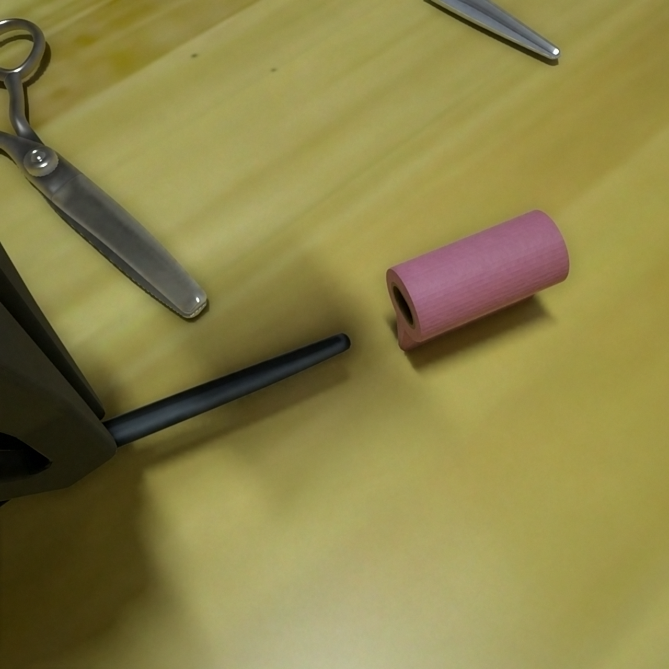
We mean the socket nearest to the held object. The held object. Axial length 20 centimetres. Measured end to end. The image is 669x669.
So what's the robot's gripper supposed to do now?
Shift the held object 2 mm up in the image. Then guide it straight in.
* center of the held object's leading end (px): (349,339)
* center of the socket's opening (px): (403,305)
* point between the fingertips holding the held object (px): (86,446)
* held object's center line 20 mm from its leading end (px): (265,372)
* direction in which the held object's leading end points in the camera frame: [0.92, -0.36, 0.16]
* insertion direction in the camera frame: [0.91, -0.38, 0.15]
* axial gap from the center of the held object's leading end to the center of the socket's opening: 14 mm
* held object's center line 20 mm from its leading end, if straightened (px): (265,373)
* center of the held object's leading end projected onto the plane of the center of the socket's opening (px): (407,315)
